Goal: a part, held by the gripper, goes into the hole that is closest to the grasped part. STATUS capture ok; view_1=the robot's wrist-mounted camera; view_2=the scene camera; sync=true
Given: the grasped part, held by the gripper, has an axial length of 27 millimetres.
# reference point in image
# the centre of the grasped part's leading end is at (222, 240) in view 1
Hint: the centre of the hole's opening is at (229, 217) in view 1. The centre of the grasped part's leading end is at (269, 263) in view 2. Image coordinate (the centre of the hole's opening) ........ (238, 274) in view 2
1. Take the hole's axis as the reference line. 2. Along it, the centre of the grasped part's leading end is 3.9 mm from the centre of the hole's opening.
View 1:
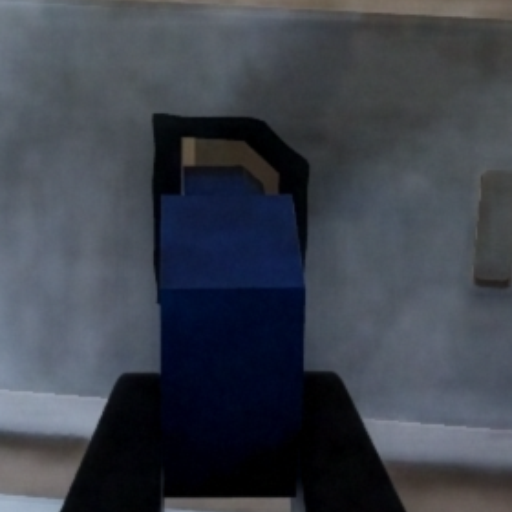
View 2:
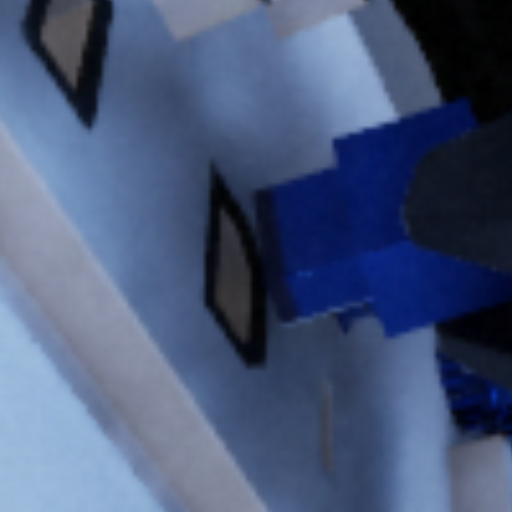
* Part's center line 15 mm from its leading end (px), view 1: (226, 321)
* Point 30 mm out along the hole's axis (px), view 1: (194, 415)
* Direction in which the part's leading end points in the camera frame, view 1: [-0.01, -0.35, 0.94]
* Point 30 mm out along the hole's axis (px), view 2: (490, 186)
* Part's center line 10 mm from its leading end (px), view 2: (355, 236)
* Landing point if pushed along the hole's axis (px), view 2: (237, 273)
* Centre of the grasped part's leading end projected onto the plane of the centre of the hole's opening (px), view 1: (226, 217)

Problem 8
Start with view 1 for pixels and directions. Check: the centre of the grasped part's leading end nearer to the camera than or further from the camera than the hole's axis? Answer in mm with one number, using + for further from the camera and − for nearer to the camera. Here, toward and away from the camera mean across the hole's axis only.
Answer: 0.2

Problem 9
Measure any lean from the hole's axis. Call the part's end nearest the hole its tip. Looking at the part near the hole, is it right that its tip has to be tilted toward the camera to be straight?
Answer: Yes

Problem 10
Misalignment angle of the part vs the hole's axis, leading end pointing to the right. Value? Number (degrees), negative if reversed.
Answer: -6

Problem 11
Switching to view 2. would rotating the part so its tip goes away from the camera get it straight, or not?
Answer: yes

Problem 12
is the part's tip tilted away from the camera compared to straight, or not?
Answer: no

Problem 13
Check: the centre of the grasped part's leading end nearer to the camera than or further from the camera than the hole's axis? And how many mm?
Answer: 0.3 mm nearer

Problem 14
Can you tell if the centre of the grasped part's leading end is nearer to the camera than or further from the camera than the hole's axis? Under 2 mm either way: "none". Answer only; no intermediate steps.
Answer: none
